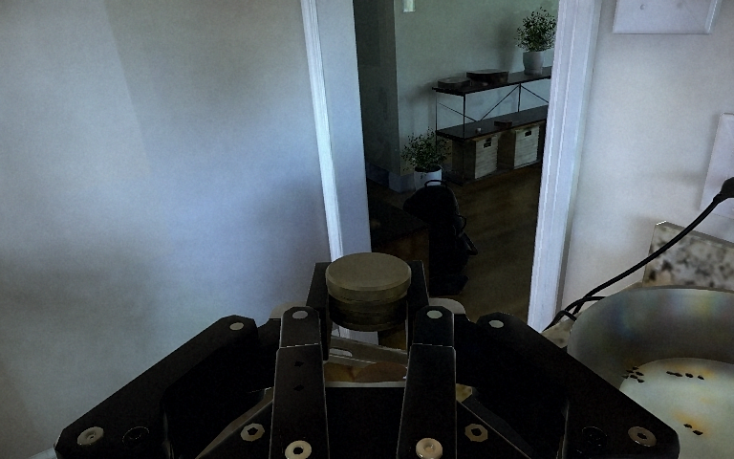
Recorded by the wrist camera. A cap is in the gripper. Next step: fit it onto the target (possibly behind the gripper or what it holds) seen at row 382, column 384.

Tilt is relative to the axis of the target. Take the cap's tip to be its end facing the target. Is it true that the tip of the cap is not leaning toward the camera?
No
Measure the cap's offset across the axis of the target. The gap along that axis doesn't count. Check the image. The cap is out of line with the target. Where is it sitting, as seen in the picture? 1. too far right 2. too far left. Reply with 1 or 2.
2
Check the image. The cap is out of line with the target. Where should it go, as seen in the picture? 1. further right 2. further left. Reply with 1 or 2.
1
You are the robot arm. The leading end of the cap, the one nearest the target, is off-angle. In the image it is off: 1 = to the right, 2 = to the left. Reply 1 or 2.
2
